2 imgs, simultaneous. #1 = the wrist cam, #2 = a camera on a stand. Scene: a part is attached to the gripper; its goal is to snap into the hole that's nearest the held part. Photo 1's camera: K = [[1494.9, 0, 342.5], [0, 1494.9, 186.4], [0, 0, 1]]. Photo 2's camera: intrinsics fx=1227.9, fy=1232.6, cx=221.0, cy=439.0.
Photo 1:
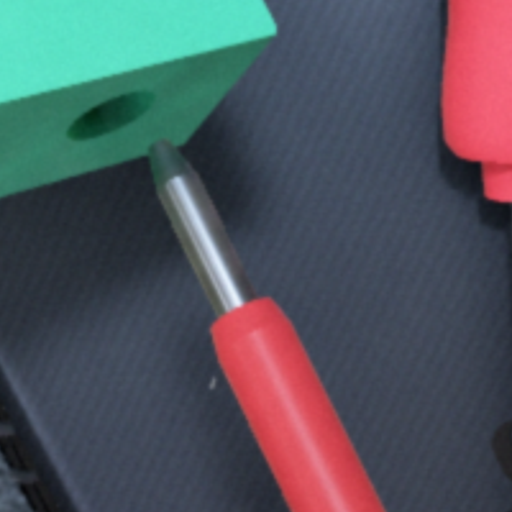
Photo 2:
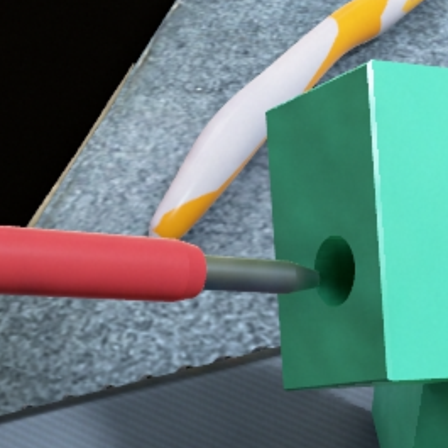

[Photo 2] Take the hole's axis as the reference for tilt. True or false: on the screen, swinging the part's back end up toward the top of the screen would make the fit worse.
True
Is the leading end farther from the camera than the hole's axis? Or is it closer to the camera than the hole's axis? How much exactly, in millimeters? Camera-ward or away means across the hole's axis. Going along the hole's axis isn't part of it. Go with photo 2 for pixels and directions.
closer, 2.8 mm
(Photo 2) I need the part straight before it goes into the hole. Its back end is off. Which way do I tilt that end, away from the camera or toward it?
Away from the camera.
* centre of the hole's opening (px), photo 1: (111, 115)
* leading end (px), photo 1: (158, 144)
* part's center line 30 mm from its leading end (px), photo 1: (314, 462)
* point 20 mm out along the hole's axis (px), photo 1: (211, 321)
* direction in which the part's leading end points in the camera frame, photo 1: [-0.45, -0.85, 0.28]
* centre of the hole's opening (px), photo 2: (334, 271)
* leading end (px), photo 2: (315, 279)
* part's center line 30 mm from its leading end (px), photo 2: (79, 265)
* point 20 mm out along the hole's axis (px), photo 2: (184, 270)
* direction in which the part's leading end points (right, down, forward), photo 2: [0.83, -0.02, 0.55]
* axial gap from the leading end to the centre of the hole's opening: 4.6 mm
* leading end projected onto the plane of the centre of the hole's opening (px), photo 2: (348, 279)
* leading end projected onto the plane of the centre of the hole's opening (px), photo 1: (135, 97)
